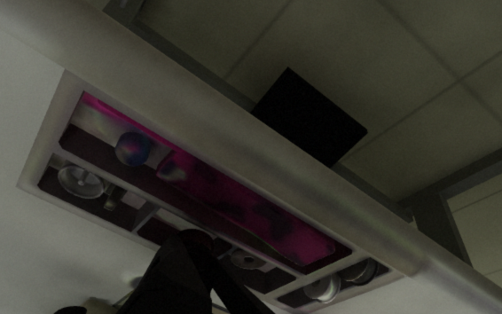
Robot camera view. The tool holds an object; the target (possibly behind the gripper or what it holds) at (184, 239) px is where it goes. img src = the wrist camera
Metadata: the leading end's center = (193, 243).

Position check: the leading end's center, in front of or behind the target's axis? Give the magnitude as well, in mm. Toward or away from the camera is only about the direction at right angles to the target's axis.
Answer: In front, 6 mm

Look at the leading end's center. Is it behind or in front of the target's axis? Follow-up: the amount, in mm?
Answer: In front, 6 mm

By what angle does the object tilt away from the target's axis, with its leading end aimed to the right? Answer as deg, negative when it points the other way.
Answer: 0

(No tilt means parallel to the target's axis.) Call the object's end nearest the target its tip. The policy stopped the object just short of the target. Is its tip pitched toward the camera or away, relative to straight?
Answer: Its tip is pitched away from the camera.

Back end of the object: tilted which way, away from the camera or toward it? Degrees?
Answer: Toward the camera, 11°
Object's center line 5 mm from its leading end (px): (192, 251)
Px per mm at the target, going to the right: 1.9
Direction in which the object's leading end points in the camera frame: [0.09, -0.61, 0.79]
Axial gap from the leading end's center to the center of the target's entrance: 5 mm
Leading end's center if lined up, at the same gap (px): (182, 248)
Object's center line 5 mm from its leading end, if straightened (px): (192, 252)
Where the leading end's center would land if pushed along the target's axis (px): (195, 235)
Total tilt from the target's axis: 11°
